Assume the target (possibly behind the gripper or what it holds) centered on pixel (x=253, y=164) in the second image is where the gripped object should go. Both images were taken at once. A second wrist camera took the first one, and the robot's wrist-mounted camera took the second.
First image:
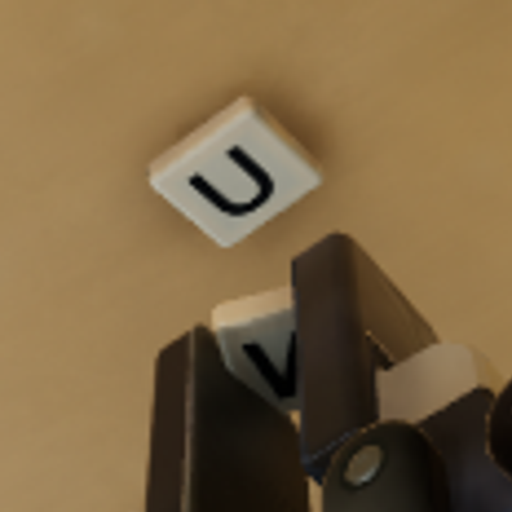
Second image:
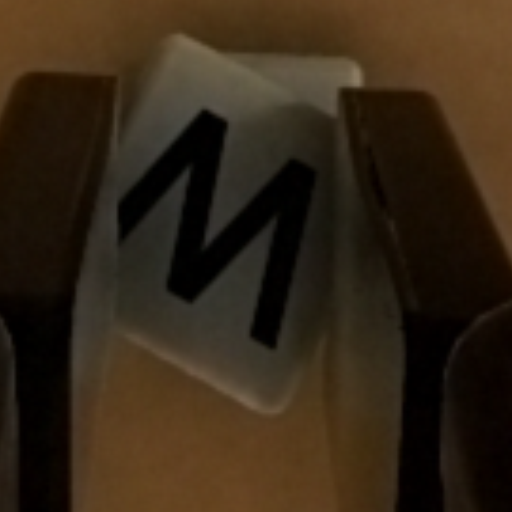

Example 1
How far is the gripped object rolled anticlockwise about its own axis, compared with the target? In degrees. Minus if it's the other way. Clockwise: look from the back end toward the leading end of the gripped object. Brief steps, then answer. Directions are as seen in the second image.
Across its leading end, its midline runs from (102, 148) to (342, 282)
Matched to the target, that would run from (85, 209) to (357, 220)
So it's rolled about 26° clockwise
Final answer: -26

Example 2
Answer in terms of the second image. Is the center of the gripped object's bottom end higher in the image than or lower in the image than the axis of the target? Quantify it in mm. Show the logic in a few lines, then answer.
Leading end at (221, 214), target at (253, 164)
Gap along the axis ≈ 30.8 mm
Pushed straight on, it lands at (224, 169)
Its miss has a component of 4.3 px toward the bottom of the picture
Scale that way ≈ 11.86 px/mm
Offset = 4.3 / 11.86 = 0.4 mm
Final answer: lower, 0.4 mm
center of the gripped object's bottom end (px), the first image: (297, 334)
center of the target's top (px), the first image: (238, 182)
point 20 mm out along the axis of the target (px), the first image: (266, 284)
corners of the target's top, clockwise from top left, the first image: (145, 183), (252, 107), (329, 181), (225, 253)
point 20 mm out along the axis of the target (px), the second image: (255, 191)
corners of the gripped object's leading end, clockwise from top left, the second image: (169, 25), (405, 156), (277, 413), (34, 274)
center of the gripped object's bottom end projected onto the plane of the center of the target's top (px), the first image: (250, 171)

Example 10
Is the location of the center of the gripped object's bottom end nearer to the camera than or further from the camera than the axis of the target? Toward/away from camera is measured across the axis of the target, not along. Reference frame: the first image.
nearer

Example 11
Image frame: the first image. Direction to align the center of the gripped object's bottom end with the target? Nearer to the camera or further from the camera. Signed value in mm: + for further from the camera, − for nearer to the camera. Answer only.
+1.5
